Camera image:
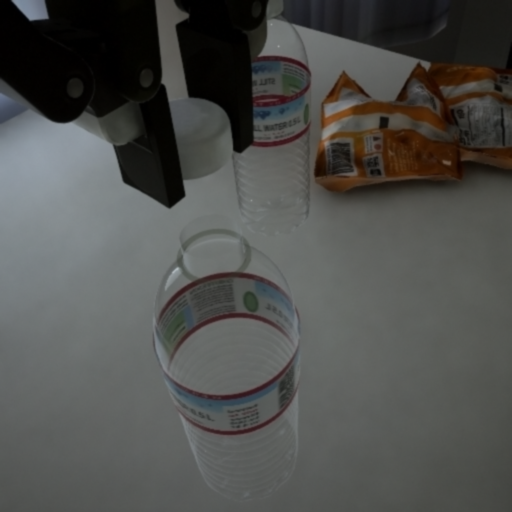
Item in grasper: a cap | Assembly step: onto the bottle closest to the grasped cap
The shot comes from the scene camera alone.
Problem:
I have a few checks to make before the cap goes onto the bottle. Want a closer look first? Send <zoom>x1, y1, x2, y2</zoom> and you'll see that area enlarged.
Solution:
<zoom>110, 50, 340, 280</zoom>
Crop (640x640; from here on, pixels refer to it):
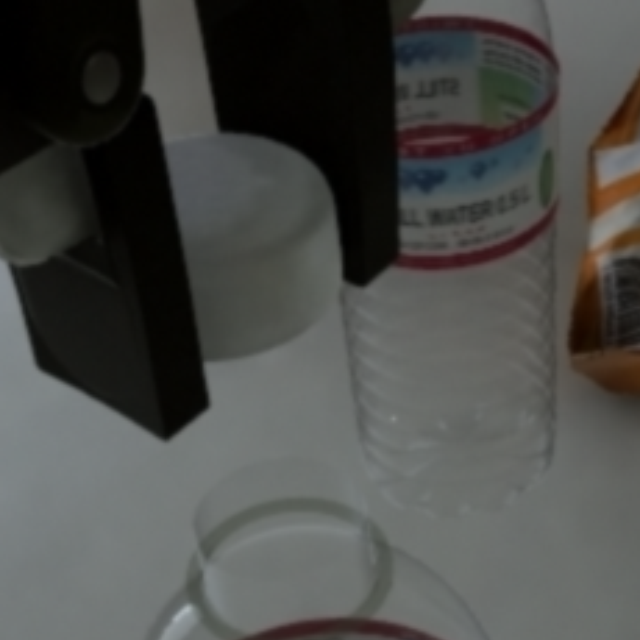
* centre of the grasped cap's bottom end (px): (218, 283)
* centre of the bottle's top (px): (279, 516)
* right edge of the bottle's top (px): (365, 500)
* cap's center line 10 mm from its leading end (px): (206, 209)
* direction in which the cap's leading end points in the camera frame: [0.04, 0.66, 0.75]
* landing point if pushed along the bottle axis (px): (260, 490)
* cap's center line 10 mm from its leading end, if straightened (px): (203, 208)
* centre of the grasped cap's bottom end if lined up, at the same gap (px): (239, 308)

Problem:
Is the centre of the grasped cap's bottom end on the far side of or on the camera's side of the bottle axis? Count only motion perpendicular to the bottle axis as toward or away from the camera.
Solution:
far side

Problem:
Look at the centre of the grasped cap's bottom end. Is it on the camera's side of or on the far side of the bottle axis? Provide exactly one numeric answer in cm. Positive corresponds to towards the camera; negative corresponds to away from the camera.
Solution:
-0.54

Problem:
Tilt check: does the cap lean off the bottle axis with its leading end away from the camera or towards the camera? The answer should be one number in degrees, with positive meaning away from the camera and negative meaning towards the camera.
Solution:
2

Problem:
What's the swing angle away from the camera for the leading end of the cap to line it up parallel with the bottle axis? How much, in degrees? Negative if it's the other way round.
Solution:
-2

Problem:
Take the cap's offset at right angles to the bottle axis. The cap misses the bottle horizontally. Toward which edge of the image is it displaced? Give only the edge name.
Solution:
left

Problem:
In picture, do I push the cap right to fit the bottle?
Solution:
Yes

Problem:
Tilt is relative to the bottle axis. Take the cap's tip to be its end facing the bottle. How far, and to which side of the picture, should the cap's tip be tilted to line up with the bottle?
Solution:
2° to the right

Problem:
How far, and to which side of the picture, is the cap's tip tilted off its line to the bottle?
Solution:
2° to the left
